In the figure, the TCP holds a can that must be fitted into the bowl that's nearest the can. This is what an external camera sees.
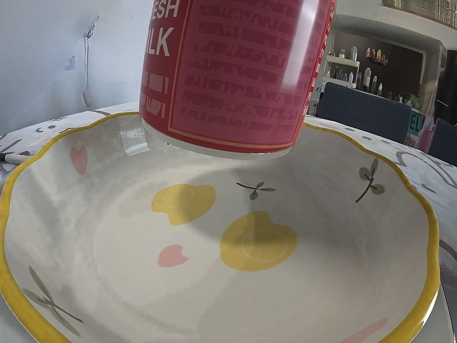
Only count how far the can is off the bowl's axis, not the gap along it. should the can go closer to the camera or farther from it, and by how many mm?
closer to the camera, 14.6 mm
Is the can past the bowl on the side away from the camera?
Yes
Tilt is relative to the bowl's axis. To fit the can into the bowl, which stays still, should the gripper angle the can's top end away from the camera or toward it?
Angle the top end 3 degrees away from the camera.
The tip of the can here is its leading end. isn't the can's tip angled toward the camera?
no
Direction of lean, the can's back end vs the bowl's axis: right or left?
Right
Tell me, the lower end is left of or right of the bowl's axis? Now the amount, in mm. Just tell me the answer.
Left, 2.8 mm
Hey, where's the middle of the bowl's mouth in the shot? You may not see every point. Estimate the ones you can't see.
[223, 147]
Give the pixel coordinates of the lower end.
[218, 123]
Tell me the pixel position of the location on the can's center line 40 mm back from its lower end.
[239, 26]
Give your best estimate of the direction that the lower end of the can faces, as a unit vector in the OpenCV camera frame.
[-0.20, 0.85, 0.48]
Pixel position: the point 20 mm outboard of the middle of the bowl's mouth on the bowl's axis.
[228, 91]
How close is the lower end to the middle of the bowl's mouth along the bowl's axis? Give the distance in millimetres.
4.7 mm
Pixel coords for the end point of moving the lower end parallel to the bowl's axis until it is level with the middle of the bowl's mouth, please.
[217, 134]
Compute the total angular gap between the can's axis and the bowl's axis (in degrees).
7°
